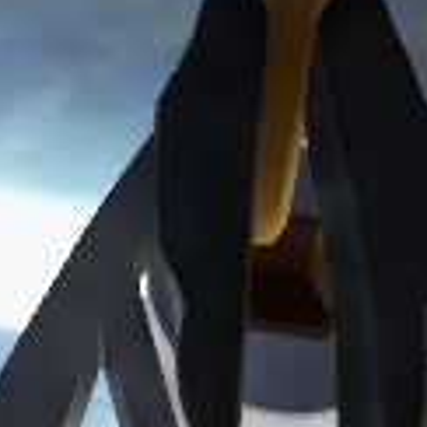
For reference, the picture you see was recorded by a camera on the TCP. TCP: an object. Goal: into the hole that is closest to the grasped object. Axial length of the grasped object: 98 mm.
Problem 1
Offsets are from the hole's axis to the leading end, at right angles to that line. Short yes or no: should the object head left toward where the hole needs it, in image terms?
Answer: No
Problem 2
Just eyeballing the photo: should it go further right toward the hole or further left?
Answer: It should go further right.
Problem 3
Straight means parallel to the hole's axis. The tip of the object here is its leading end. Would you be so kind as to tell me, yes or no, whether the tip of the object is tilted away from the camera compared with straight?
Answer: No
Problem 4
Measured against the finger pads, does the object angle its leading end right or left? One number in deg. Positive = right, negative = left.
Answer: 0
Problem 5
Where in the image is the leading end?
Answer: (258, 221)
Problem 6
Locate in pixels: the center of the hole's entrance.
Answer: (288, 272)
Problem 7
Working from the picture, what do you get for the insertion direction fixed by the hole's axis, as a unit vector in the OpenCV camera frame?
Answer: [-0.05, 0.60, 0.80]
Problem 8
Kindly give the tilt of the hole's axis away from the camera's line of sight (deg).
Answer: 23°
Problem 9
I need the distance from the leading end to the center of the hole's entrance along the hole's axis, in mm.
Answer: 8.0 mm
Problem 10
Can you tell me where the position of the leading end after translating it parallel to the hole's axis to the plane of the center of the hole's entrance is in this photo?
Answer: (251, 259)
